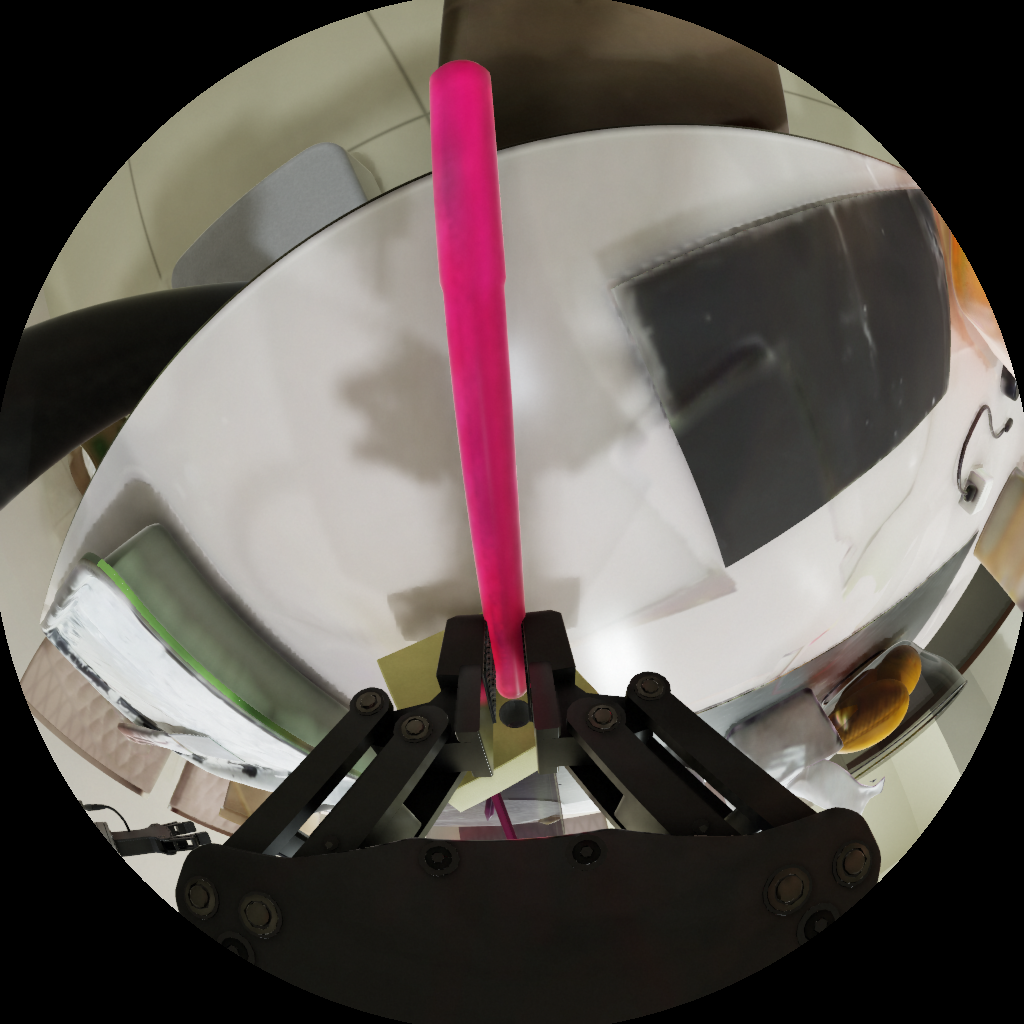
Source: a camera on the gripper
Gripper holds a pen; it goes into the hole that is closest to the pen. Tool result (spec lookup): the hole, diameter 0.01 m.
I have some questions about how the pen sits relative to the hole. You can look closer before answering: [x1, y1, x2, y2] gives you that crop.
[420, 600, 580, 760]
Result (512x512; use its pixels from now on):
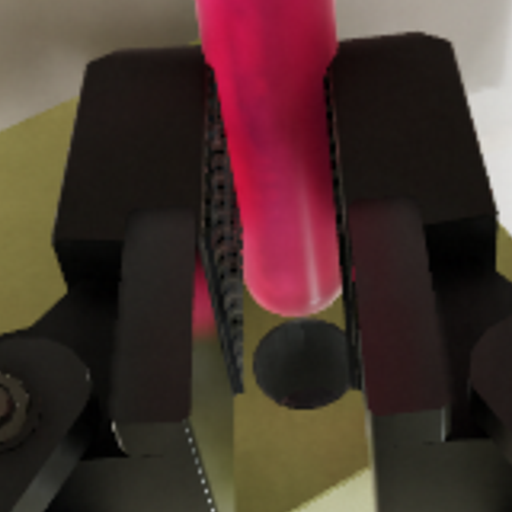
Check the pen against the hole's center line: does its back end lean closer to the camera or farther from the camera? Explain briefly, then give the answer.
Leading end at (297, 284)
20 mm back along its center line: (279, 132)
If it were straight, that would be at (280, 153)
The difference has a component of 21.0 px farther from the camera
At about 11.37 px/mm, that's 21.0 / 11.37 = 1.8 mm
Its back end leans asin(1.8 / 20) = 5° that way, so its leading end points closer to the camera
So: Farther
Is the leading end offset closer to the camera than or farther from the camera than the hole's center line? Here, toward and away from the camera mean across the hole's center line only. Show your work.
Leading end at (297, 284), hole at (305, 363)
Gap along the axis ≈ 25.3 mm
Pushed straight in, it lands at (312, 396)
Its miss has a component of 33.6 px closer to the camera
Scale that way ≈ 8.6 px/mm
Offset = 33.6 / 8.6 = 3.9 mm
So: Closer
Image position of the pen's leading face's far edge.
(292, 245)
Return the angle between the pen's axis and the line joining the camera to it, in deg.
33
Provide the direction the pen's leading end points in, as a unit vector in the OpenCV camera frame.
[0.06, 0.88, 0.48]
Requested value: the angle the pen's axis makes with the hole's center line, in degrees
5
